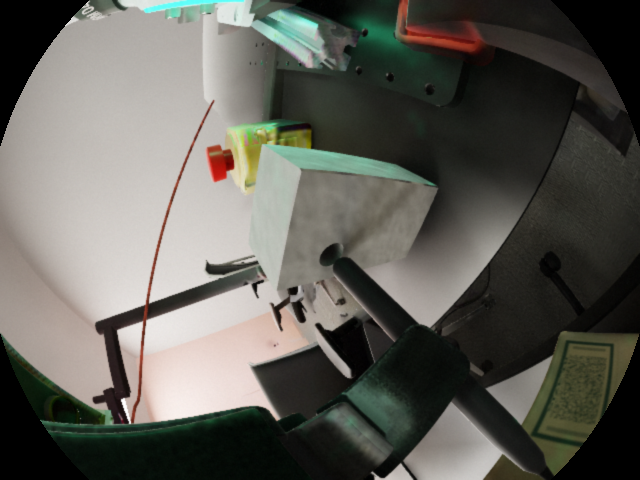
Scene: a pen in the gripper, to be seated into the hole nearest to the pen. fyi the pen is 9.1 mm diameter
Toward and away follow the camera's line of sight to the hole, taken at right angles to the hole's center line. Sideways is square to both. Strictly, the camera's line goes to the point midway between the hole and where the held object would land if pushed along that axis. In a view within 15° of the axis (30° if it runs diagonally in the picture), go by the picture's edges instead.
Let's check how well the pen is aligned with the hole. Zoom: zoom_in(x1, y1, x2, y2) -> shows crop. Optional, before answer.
zoom_in(300, 220, 420, 340)
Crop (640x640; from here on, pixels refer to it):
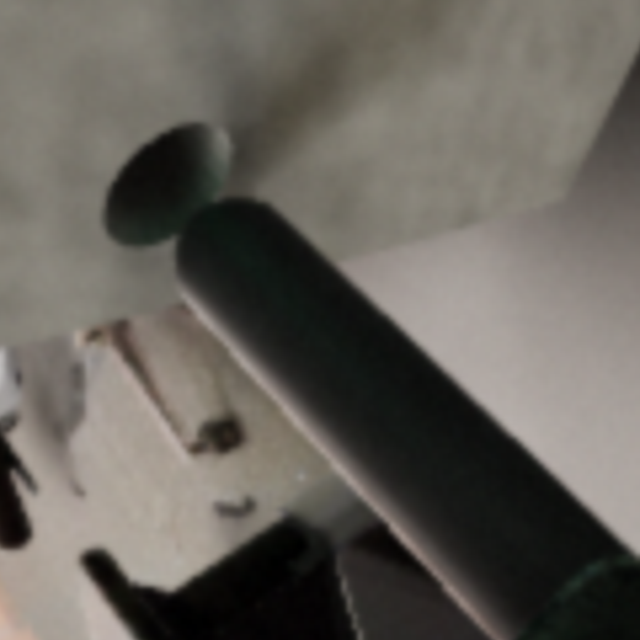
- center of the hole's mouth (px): (169, 186)
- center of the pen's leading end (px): (213, 236)
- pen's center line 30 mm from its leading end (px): (490, 521)
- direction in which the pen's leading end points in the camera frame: [-0.50, -0.50, 0.71]
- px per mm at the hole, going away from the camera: 8.2
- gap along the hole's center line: 2.6 mm
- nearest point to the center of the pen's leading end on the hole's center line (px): (189, 208)
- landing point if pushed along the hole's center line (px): (193, 215)
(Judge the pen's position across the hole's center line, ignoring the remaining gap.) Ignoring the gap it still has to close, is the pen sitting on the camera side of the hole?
No
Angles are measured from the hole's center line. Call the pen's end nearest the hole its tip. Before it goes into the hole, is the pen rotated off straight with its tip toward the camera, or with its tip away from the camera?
It's rotated with its tip away from the camera.
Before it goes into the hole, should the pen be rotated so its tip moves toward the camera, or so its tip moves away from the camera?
It should be rotated so its tip moves toward the camera.
